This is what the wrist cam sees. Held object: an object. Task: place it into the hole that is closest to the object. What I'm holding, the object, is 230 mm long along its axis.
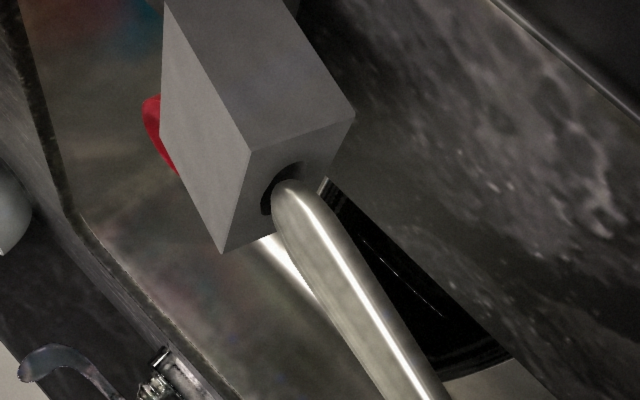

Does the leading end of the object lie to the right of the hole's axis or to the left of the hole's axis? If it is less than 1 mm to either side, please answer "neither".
neither
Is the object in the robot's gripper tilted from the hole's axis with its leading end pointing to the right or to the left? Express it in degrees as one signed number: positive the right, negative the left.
-3
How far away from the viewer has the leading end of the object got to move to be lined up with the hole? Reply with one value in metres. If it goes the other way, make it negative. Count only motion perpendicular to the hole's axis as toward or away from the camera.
0.0087
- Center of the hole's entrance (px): [282, 190]
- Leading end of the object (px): [277, 185]
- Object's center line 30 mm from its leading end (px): [361, 313]
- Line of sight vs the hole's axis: 70°
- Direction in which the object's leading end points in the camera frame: [-0.54, -0.80, 0.27]
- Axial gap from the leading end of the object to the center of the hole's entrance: 0.0017 m
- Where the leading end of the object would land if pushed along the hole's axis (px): [272, 178]
